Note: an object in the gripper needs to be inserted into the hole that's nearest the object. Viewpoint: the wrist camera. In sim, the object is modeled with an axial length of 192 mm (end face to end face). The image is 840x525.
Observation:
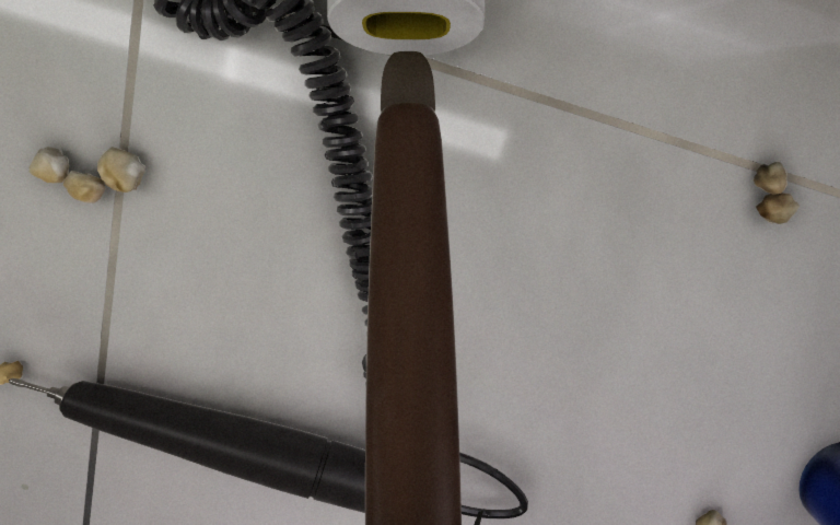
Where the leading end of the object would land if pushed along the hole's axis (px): [407, 32]
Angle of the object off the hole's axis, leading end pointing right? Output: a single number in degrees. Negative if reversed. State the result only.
-1
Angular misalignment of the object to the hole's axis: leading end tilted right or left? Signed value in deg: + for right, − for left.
-1
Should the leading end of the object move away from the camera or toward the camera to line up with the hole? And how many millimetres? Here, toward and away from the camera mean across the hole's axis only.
Toward, 4.1 mm
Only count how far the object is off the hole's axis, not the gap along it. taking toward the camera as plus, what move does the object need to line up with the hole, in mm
+4.1 mm
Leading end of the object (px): [407, 52]
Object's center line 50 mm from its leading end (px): [408, 198]
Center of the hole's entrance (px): [406, 26]
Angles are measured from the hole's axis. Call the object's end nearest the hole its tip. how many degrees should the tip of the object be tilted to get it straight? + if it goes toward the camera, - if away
+27°
